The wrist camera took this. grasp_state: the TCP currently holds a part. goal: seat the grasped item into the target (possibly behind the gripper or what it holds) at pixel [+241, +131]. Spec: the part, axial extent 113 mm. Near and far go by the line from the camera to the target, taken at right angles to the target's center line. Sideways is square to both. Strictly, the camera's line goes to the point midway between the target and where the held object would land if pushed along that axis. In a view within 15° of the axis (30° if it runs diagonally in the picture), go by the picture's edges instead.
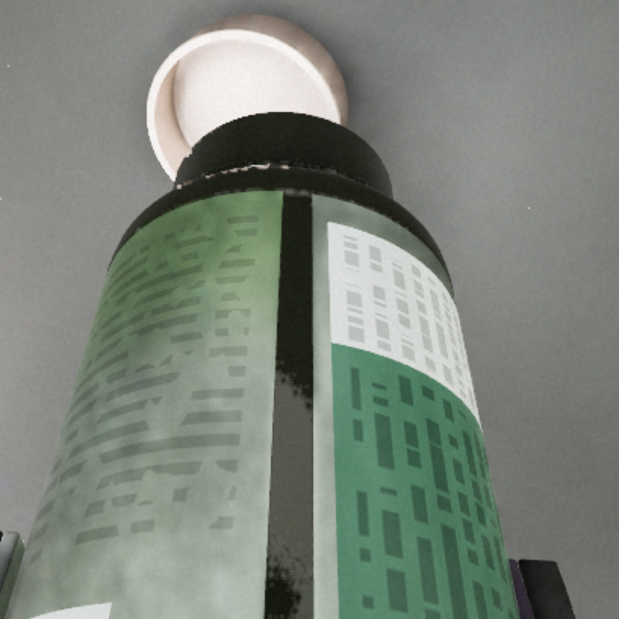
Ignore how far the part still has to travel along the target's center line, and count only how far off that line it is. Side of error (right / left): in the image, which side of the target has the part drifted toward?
Right

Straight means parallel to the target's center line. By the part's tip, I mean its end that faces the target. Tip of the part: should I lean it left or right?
Right.

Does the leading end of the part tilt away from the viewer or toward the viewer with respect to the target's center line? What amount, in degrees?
7 deg toward

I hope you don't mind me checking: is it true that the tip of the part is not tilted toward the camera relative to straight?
No
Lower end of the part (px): (282, 202)
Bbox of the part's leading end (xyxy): [173, 111, 392, 275]
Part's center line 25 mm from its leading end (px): (278, 288)
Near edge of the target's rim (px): (279, 49)
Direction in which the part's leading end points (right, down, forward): [0.06, -0.71, 0.70]

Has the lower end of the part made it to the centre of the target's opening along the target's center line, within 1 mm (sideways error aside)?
No
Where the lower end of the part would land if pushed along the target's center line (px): (305, 140)
